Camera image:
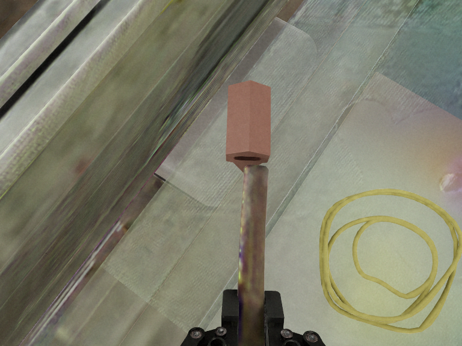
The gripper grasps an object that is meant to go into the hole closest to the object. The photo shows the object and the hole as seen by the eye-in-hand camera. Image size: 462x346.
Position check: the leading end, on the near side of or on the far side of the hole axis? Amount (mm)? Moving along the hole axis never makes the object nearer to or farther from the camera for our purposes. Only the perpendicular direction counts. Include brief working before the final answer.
Leading end at [256, 165], hole at [247, 158]
Gap along the axis ≈ 4.3 mm
Pushed straight in, it lands at [256, 157]
Its miss has a component of 0.9 px to the near side
Scale that way ≈ 0.54 px/mm
Offset = 0.9 / 0.54 = 1.7 mm
Answer: near side, 1.7 mm

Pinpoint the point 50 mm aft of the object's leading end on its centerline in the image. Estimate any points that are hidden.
[253, 264]

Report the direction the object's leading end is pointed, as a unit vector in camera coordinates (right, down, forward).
[0.04, -0.98, 0.20]
